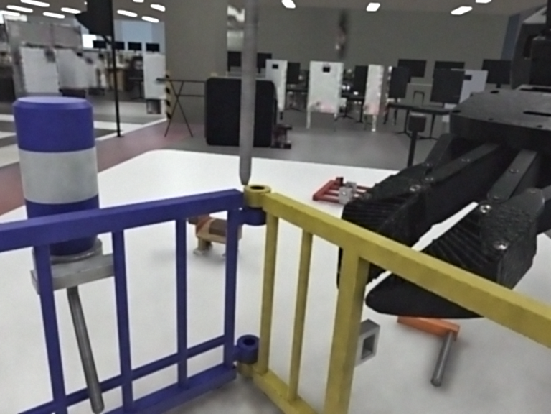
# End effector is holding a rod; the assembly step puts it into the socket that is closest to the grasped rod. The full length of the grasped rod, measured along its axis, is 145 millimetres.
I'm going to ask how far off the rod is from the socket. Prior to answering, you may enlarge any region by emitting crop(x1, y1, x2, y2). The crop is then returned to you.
crop(190, 120, 290, 220)
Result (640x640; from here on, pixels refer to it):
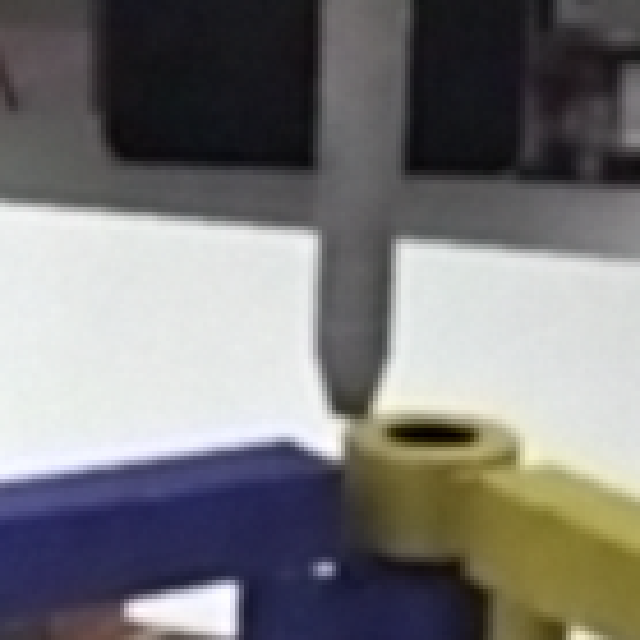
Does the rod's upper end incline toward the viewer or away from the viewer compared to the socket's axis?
Toward
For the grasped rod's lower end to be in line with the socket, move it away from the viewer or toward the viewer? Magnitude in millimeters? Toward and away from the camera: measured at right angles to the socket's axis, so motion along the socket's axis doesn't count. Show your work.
Bottom at (350, 412), socket at (431, 434)
Gap along the axis ≈ 1.9 mm
Pushed straight in, it lands at (349, 437)
Its miss has a component of 6.9 px toward the viewer
Scale that way ≈ 3.64 px/mm
Offset = 6.9 / 3.64 = 1.9 mm
Answer: Away, 1.9 mm
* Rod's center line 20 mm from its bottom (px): (360, 158)
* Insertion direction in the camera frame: [-0.06, 0.95, 0.32]
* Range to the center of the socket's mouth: 21.3 cm
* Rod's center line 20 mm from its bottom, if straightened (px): (360, 151)
